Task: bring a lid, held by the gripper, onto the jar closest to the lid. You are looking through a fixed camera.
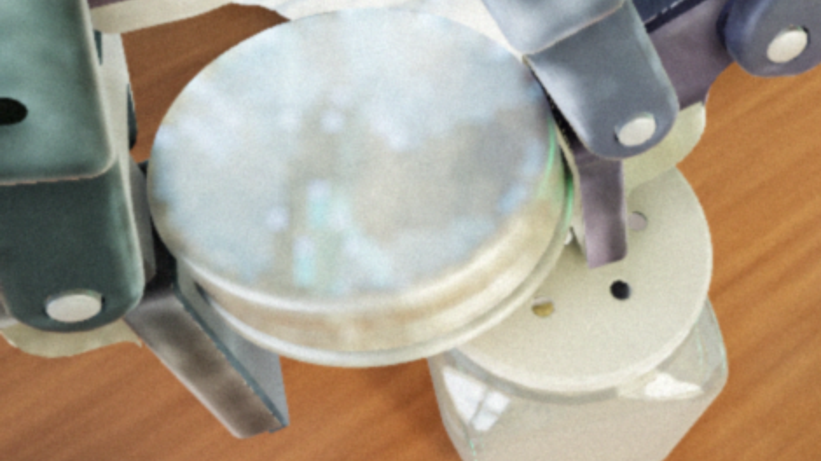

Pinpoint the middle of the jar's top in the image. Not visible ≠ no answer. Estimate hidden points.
(560, 236)
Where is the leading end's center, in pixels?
(381, 196)
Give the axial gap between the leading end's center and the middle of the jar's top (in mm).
13 mm
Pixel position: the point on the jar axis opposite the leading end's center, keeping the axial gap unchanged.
(563, 194)
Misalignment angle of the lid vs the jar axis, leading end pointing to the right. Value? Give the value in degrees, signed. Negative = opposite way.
5.4
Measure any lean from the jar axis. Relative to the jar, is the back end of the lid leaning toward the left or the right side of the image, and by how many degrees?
Toward the left side, 5.4 degrees
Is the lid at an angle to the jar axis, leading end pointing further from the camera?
No
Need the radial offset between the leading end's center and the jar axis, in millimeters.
22 mm
